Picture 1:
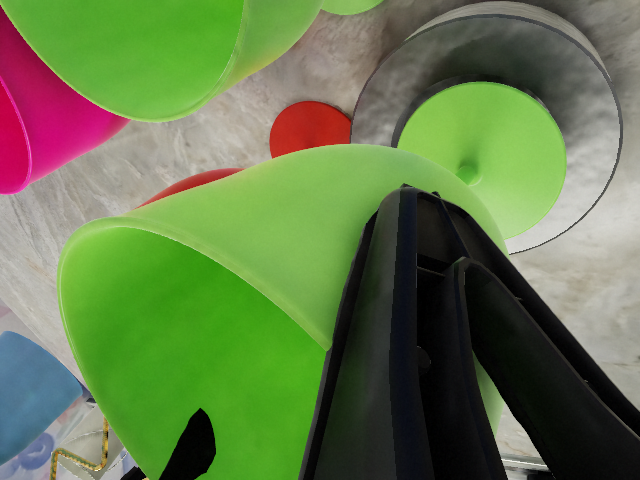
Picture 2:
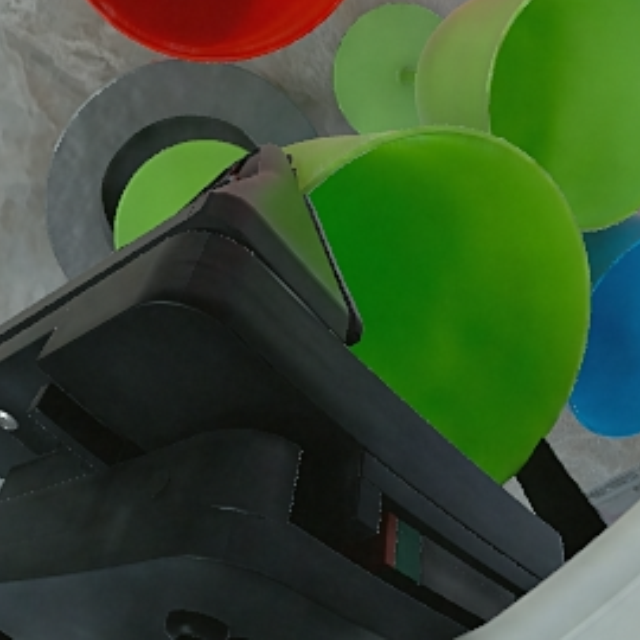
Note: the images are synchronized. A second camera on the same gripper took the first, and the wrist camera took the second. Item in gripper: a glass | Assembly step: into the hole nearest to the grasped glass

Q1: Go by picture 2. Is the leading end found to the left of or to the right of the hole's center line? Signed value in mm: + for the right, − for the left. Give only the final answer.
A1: 3.5
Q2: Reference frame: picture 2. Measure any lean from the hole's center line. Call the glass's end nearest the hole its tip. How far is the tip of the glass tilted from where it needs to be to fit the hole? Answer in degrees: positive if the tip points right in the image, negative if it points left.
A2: -9°
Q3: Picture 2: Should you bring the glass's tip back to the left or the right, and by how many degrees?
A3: The right, 9°
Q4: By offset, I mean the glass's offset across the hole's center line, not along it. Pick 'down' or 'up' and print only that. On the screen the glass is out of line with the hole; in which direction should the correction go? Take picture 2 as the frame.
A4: up
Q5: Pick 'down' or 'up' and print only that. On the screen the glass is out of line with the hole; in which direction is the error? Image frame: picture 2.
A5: down
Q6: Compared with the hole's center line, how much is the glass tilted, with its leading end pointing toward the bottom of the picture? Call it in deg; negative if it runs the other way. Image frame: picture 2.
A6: 7
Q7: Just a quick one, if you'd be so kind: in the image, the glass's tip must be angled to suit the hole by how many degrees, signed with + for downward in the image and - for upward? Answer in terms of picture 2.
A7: -7°
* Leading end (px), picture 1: (472, 167)
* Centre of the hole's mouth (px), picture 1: (468, 156)
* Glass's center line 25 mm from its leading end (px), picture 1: (456, 184)
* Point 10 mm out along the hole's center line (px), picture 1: (465, 164)
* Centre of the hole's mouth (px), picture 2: (191, 207)
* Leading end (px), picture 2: (205, 232)
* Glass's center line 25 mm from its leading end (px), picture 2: (223, 241)
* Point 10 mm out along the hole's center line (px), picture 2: (193, 213)
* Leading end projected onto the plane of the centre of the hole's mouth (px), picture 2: (200, 218)
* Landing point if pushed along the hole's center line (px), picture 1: (478, 148)
